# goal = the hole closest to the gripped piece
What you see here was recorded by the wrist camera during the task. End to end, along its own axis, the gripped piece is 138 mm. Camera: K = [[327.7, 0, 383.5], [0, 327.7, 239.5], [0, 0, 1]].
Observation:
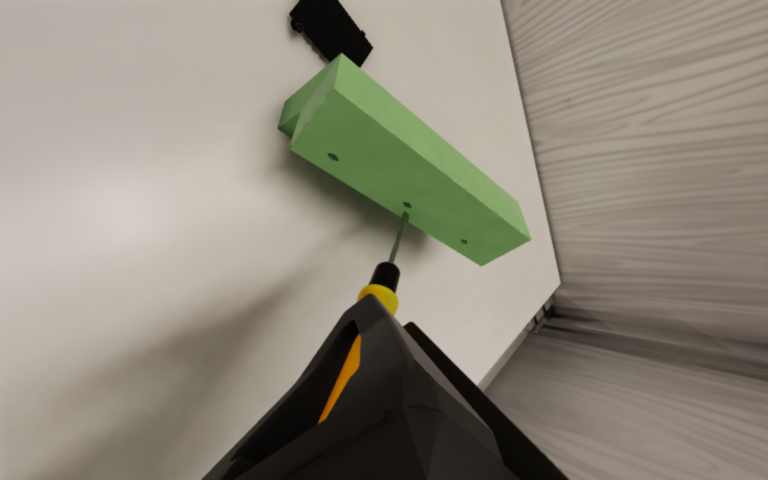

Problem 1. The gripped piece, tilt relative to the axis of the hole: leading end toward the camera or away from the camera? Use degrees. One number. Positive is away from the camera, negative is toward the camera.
13
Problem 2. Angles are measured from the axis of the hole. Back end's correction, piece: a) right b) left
a
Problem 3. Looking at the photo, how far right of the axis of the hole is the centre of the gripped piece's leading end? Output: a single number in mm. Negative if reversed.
-0.4
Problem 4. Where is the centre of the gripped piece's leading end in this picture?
(406, 213)
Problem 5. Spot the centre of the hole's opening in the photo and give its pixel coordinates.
(407, 204)
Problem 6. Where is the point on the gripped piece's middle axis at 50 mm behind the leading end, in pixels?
(387, 272)
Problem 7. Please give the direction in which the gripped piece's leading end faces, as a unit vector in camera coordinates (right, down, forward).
[0.23, -0.61, 0.76]
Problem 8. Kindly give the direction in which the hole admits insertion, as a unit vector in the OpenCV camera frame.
[0.00, -0.77, 0.64]
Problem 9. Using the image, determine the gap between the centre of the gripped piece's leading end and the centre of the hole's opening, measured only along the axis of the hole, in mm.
6.6 mm
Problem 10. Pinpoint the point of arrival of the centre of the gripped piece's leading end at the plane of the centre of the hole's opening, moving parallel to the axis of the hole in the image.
(406, 205)
